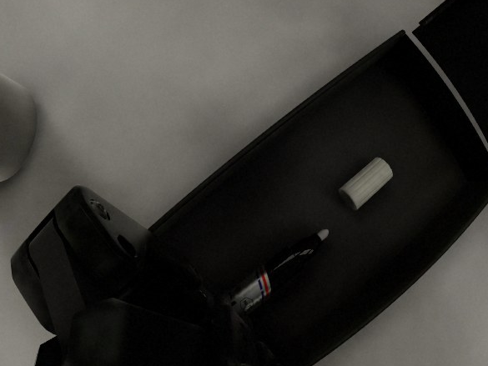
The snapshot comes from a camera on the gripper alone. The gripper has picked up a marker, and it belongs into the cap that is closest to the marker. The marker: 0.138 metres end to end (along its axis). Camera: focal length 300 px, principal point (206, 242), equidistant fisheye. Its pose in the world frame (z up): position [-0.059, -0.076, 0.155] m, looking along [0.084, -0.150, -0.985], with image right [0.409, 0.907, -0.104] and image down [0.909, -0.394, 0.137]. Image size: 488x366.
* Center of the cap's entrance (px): (347, 200)
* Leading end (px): (328, 229)
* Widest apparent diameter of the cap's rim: 23 px
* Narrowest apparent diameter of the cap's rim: 6 px
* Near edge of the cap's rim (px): (349, 197)
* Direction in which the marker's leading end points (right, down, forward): [0.75, -0.63, -0.18]
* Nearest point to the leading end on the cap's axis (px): (322, 221)
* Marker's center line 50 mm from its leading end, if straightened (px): (250, 293)
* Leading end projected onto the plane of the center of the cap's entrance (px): (353, 208)
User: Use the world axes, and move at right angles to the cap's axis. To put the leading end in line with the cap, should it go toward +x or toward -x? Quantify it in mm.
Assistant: -x, 5 mm
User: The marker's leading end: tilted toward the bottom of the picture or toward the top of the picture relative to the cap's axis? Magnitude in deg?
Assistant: 0°
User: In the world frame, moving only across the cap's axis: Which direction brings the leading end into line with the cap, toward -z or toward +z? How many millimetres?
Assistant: 0 mm
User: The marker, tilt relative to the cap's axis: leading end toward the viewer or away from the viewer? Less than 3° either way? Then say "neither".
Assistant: neither
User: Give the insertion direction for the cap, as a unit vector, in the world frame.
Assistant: [-0.27, 0.96, 0.00]
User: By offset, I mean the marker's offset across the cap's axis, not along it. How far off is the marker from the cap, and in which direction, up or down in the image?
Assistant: 5 mm down
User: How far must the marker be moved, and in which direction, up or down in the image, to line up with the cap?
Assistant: 5 mm up
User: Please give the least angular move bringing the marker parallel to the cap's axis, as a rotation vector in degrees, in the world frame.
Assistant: [-1, 0, 0]
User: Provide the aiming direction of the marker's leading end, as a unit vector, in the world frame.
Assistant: [-0.28, 0.96, 0.01]
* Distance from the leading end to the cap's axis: 5 mm
